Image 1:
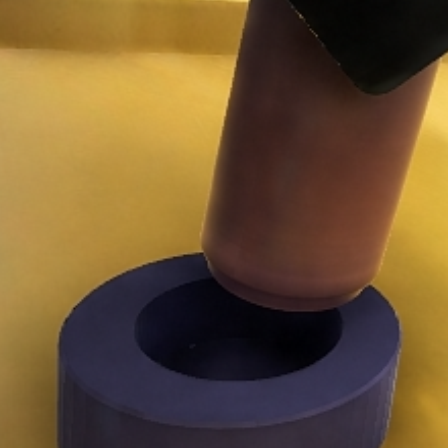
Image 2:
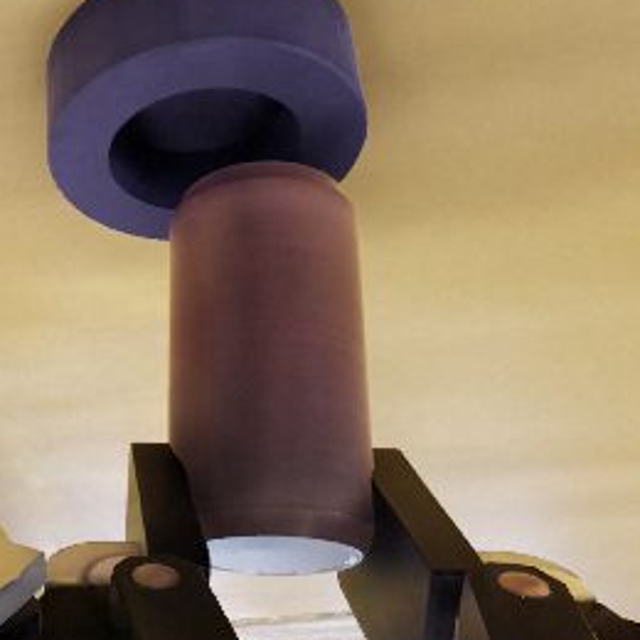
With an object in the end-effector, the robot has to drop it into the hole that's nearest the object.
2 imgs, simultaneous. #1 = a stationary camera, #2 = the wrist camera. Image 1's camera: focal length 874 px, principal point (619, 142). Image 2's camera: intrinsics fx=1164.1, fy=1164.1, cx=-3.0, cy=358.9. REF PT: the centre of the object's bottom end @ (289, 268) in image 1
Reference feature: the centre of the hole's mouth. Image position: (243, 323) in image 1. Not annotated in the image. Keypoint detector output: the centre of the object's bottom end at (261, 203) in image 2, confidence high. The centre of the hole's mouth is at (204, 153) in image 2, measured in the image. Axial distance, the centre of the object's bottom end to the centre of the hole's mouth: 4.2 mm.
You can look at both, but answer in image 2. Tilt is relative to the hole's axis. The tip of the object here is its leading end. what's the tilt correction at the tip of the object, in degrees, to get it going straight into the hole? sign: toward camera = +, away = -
-5°

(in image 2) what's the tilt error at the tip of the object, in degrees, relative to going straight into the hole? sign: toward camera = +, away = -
+5°

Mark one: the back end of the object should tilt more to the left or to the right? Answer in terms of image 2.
right

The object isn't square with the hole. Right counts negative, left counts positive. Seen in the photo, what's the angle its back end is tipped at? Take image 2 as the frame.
5°

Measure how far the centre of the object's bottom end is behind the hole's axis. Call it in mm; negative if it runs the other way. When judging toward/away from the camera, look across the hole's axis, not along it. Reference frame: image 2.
+9

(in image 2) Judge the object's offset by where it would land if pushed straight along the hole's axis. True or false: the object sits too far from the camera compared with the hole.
True
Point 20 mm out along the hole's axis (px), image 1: (254, 202)
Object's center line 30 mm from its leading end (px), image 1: (331, 98)
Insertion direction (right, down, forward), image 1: [-0.21, 0.93, 0.31]
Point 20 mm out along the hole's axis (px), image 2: (216, 267)
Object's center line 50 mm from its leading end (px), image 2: (270, 527)
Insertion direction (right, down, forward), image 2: [0.00, -0.88, 0.48]
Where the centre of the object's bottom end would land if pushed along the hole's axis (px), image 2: (258, 180)
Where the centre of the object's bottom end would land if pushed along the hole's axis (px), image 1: (286, 291)
